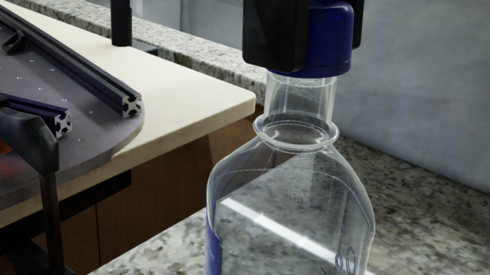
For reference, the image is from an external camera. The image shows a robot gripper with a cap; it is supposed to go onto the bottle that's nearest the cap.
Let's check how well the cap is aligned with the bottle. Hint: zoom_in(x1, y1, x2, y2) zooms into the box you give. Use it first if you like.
zoom_in(230, 0, 380, 150)
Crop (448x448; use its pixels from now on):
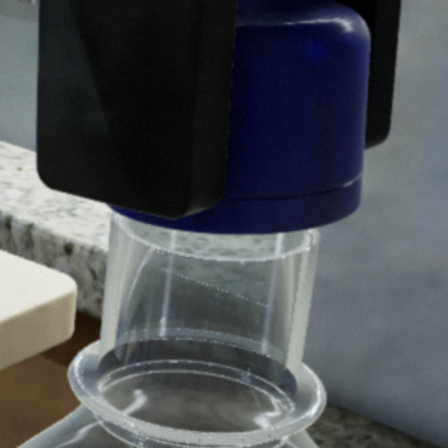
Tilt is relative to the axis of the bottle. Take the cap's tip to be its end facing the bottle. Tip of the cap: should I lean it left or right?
Left.
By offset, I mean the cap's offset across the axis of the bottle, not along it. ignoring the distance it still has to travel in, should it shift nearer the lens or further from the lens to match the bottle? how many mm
further from the lens, 1.4 mm
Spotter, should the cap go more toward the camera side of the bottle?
No
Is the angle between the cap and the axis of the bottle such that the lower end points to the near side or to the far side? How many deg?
Near side, 2 deg
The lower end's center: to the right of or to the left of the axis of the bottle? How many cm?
Right, 0.13 cm
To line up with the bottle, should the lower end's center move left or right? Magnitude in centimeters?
Left, 0.13 cm
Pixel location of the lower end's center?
(229, 197)
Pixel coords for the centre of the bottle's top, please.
(214, 226)
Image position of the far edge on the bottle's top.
(219, 193)
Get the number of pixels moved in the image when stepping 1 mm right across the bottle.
8.3
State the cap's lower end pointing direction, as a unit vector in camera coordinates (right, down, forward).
[0.00, 0.92, 0.40]
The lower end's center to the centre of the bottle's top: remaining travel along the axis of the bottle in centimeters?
0.42 cm
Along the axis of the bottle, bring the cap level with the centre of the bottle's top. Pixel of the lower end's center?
(225, 231)
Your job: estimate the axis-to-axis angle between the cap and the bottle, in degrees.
5 deg
